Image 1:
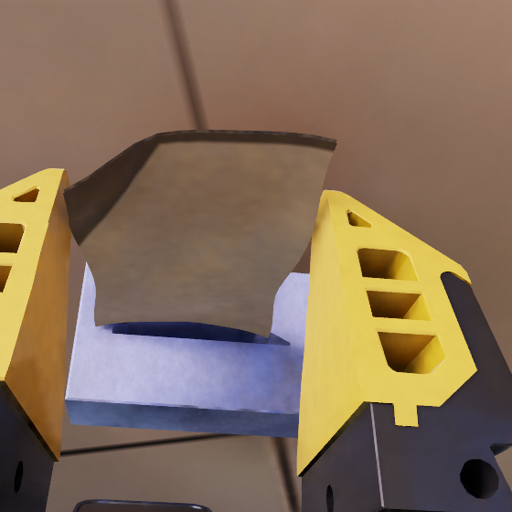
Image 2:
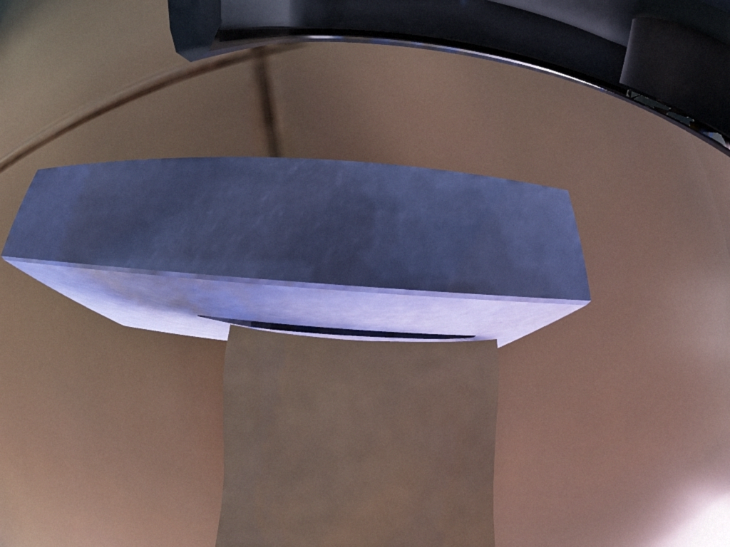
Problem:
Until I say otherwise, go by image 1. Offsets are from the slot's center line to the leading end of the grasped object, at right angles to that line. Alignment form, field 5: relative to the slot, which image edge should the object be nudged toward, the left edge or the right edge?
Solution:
Right edge
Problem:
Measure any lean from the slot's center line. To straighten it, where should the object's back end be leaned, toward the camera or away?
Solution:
It should be leaned away from the camera.
